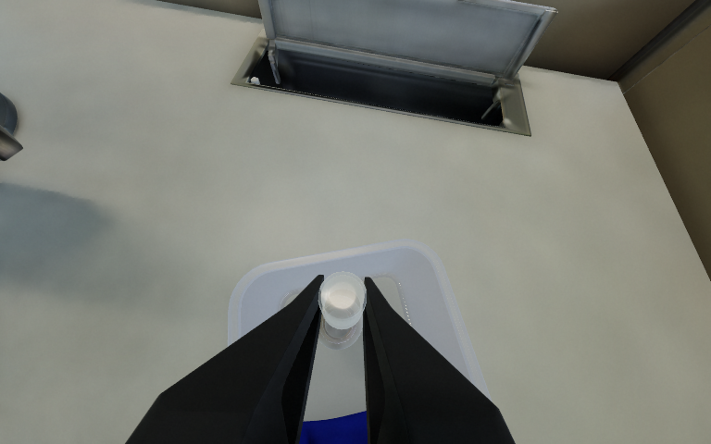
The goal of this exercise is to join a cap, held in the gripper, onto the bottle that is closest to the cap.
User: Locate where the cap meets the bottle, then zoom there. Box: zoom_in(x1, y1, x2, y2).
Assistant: zoom_in(280, 270, 390, 380)
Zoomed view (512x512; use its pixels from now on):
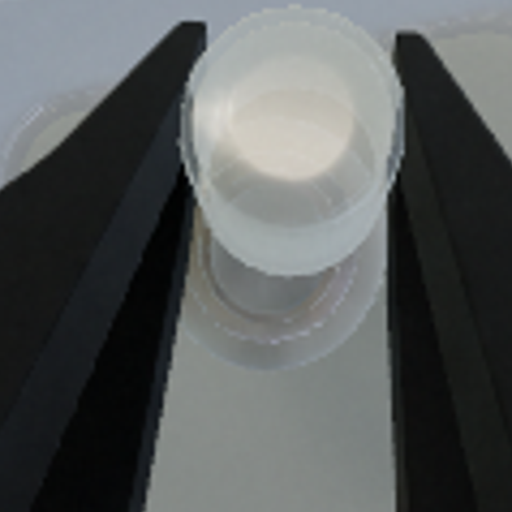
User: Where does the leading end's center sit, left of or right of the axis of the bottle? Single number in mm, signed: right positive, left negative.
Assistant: 2.4
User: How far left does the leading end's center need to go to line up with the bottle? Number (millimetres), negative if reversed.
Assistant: 2.4
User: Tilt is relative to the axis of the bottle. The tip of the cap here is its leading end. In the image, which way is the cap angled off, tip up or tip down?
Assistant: Tip down
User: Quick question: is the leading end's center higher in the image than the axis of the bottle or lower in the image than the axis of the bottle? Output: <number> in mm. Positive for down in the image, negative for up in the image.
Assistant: -7.9
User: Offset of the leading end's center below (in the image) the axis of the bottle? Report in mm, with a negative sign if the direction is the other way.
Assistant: -7.9
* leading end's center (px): [292, 173]
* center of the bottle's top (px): [269, 248]
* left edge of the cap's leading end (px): [198, 173]
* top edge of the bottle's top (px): [271, 183]
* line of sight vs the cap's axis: 11°
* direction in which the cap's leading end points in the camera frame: [-0.05, 0.54, 0.84]
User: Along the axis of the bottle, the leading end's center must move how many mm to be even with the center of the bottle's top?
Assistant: Can't tell exactly when looking along the axis: probably 0 to 4 mm. A look from the side would help.
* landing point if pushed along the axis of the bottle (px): [292, 173]
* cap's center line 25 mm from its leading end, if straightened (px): [295, 163]
